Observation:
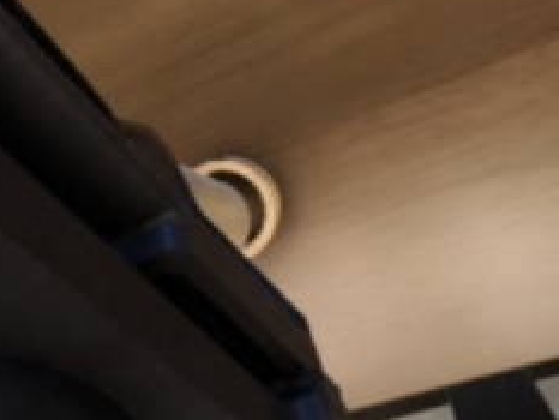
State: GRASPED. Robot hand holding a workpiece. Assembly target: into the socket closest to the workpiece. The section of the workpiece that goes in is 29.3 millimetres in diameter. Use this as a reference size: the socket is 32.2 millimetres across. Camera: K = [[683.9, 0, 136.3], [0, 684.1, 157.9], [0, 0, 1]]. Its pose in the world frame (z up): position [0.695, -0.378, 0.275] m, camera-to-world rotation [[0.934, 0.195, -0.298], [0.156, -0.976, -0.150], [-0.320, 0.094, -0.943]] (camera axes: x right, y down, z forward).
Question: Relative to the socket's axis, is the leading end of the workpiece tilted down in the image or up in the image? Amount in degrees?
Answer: Unclear from this view: probably between 2.0° up and 27.0° down. I'd look again from closer, or from another side.

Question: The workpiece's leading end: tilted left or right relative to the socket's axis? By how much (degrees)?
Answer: Can't tell exactly from this view: probably between 11.0° left and 18.0° right. I'd look again from closer, or from another side.

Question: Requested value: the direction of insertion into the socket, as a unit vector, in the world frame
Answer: [0.00, 0.00, -1.00]

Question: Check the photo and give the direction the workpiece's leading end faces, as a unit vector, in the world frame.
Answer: [0.19, -0.23, -0.95]

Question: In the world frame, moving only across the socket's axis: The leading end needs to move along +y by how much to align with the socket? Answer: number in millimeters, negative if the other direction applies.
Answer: 0.1

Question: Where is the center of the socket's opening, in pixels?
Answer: (223, 212)

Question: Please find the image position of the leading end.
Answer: (211, 222)

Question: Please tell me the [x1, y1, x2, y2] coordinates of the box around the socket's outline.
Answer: [183, 170, 265, 253]

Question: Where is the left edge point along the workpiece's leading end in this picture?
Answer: (174, 220)

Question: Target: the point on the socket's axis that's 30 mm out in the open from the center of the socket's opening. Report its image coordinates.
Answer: (206, 226)

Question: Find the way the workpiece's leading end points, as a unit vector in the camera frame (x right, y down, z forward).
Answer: [0.44, 0.17, 0.88]

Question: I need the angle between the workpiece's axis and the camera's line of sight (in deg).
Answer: 20.9°

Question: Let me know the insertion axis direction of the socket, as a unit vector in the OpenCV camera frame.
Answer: [0.32, -0.09, 0.94]

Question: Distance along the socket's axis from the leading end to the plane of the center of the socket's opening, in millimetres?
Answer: Can't tell exactly at this size: probably 18 to 46 mm. A closer look would settle it.

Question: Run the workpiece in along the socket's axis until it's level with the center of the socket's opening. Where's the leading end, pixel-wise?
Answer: (223, 212)
